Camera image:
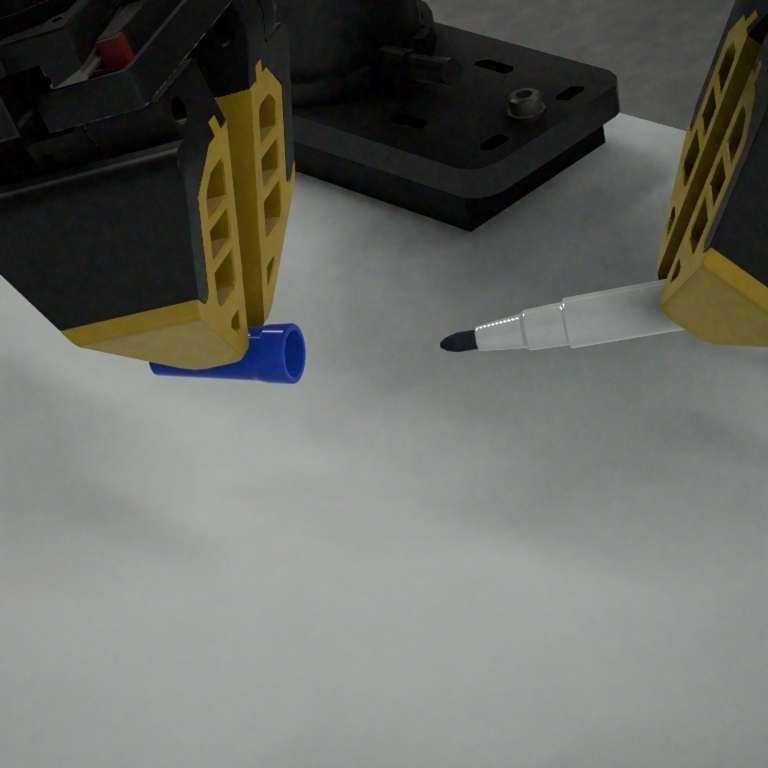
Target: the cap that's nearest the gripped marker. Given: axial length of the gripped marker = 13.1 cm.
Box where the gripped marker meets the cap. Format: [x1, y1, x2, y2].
[230, 180, 570, 520]
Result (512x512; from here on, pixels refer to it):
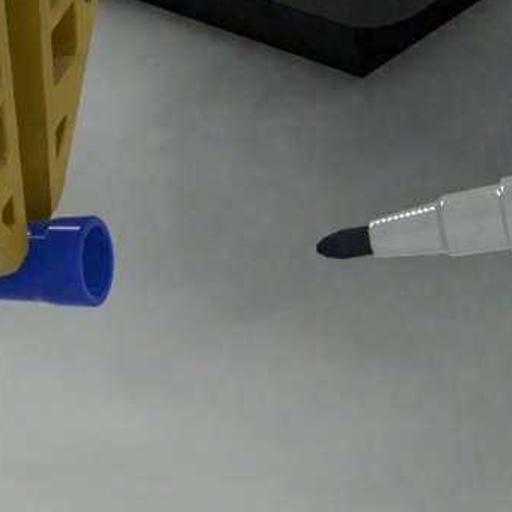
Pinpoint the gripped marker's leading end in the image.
(316, 249)
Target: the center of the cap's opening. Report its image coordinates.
(96, 261)
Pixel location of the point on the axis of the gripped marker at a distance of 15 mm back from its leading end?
(414, 231)
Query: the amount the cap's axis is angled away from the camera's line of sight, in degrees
66.3
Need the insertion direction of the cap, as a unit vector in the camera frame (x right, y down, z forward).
[-0.93, 0.00, 0.37]
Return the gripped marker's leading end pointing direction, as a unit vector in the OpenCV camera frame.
[-0.97, 0.17, 0.16]
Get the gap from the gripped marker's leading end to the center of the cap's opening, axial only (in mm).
33.6
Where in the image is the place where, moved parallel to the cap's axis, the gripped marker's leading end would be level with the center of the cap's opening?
(109, 250)
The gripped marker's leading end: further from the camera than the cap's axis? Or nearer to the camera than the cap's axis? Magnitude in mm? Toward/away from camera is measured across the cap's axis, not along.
5.0 mm further
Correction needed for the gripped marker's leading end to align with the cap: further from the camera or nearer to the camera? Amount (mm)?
5.0 mm nearer
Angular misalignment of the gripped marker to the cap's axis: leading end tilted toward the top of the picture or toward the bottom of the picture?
down
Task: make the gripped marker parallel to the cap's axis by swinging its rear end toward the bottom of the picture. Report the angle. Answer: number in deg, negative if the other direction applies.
+9.5
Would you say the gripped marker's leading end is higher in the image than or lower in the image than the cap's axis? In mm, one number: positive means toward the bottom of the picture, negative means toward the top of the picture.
-1.7
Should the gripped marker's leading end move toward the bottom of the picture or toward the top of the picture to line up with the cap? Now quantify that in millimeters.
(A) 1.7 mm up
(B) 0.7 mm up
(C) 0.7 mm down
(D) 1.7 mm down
D
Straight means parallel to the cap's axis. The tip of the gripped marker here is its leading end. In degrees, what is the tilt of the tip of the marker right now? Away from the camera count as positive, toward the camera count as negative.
-12.3°
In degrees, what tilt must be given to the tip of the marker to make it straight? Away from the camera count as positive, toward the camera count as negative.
+12.3°
